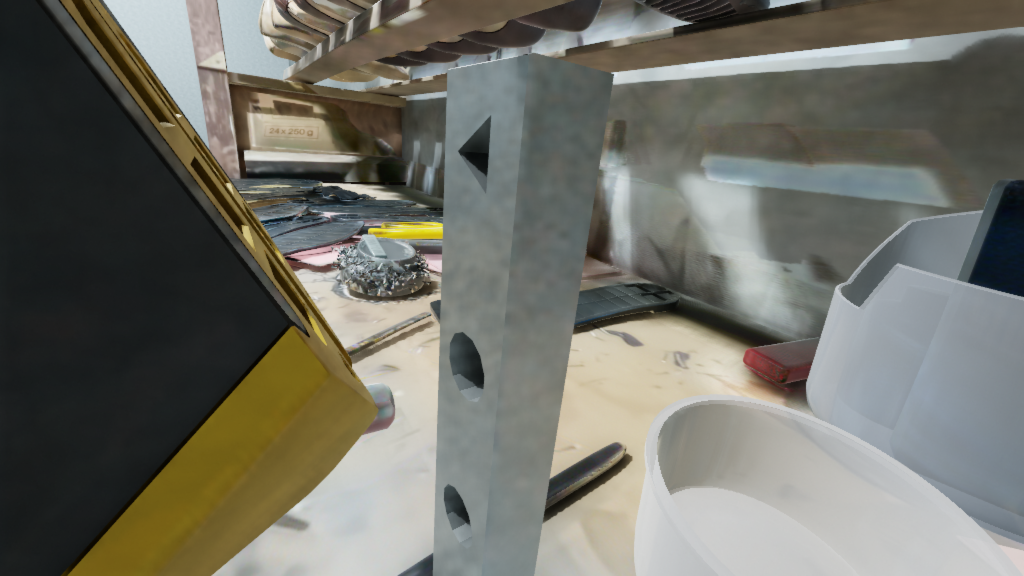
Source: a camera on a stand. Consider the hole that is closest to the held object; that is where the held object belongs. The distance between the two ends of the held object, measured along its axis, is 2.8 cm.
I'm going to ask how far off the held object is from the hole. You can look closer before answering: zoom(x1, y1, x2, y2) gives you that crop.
zoom(350, 320, 500, 470)
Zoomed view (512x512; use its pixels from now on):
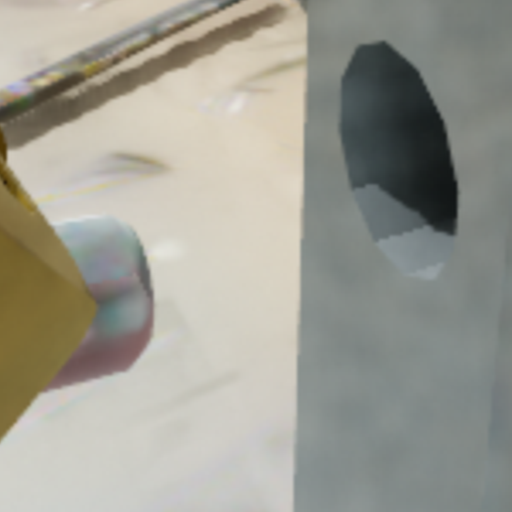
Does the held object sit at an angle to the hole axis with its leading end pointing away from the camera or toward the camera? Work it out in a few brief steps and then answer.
If it were straight, the held object would be seen about 76° from end-on
It's seen about 72° from end-on
Its tail end leans 76 - 72 = 4° toward the camera, so its leading end points away from the camera
Answer: away
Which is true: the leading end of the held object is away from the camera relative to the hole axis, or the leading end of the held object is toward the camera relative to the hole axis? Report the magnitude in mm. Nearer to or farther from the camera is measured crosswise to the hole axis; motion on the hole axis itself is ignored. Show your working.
Leading end at [131, 286], hole at [394, 159]
Gap along the axis ≈ 15.5 mm
Pushed straight in, it lands at [387, 210]
Its miss has a component of 19.2 px away from the camera
Scale that way ≈ 7.28 px/mm
Offset = 19.2 / 7.28 = 2.6 mm
Answer: away, 2.6 mm
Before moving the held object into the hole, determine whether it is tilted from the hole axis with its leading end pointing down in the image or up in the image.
down
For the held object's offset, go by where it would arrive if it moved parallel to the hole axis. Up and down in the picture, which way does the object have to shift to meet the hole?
Up
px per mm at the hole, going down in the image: 17.2
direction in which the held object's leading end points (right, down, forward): [0.80, -0.05, 0.60]
